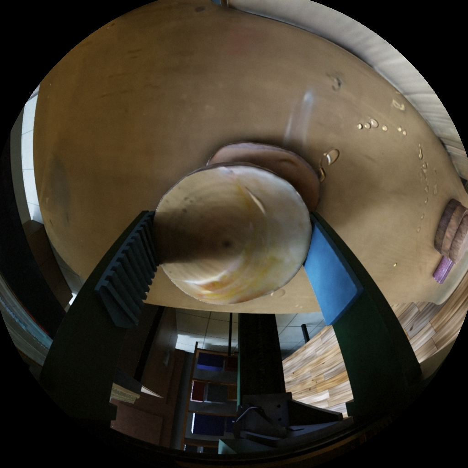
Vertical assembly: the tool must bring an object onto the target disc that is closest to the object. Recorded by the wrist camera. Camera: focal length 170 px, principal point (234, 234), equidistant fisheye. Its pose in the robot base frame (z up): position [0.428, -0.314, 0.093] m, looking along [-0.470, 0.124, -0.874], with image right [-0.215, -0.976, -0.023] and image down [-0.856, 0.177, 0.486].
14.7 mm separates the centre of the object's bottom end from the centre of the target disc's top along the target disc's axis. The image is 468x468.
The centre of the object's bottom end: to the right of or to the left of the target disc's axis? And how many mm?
21 mm left
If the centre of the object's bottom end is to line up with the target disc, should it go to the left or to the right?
right
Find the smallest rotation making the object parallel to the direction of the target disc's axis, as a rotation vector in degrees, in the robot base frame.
[-1, -4, 0]
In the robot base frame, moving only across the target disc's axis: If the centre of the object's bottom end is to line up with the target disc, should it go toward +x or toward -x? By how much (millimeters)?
13 mm +x
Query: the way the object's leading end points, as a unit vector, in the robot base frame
[-0.07, 0.01, -1.00]
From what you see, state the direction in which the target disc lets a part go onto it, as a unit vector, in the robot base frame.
[0.00, 0.00, -1.00]
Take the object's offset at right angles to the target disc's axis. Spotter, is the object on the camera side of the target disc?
No
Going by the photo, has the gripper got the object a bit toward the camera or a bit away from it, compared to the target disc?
A bit away from the camera, 14 mm.
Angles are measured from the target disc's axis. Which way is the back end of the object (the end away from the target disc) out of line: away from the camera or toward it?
Toward it
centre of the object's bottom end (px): (232, 231)
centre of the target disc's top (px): (264, 192)
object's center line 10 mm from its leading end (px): (231, 239)
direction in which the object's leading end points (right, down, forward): [0.03, -0.42, 0.91]
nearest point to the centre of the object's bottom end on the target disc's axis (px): (268, 200)
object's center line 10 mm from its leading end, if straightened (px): (231, 241)
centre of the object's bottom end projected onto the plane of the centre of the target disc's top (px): (232, 219)
